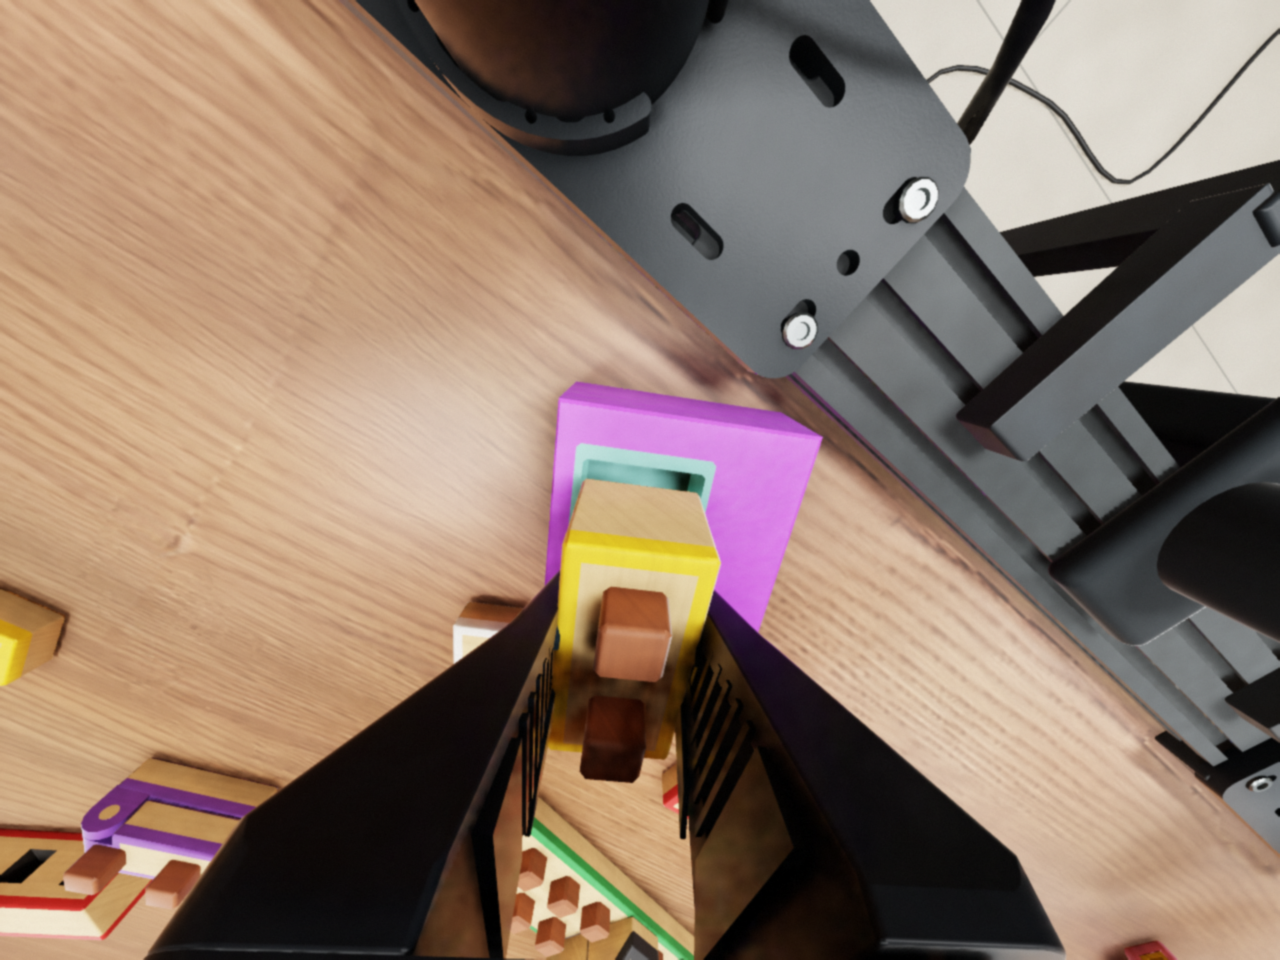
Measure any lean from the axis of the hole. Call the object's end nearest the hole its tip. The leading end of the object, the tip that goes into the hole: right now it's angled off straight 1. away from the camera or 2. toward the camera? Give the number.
2

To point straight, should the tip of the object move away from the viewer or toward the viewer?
away

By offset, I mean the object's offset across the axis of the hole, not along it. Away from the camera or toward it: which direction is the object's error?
Toward the camera.
